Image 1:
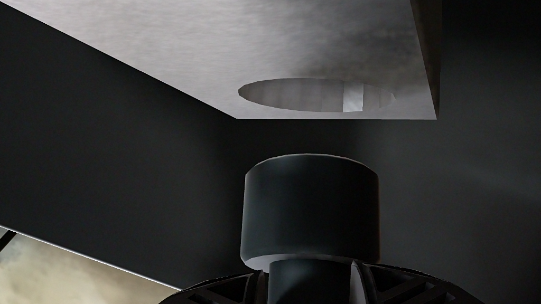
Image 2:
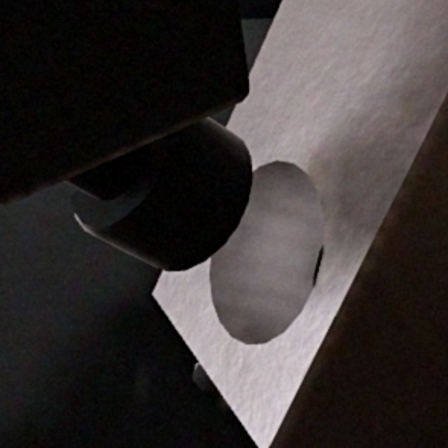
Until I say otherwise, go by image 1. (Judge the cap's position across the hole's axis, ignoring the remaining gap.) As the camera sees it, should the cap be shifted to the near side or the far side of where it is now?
the far side
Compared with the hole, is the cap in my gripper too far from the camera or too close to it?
It's too close to the camera.
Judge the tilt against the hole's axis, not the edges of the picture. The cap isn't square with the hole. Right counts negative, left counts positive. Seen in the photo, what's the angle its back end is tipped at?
-1.6°
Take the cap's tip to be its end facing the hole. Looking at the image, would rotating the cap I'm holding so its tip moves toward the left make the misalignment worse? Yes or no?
Yes
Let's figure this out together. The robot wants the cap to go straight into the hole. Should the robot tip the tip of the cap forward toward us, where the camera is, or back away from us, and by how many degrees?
Forward toward us, 14.6 degrees.
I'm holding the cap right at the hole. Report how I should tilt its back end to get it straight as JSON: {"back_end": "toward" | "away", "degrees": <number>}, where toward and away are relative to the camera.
{"back_end": "away", "degrees": 14.6}
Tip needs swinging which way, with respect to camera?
Toward the camera.
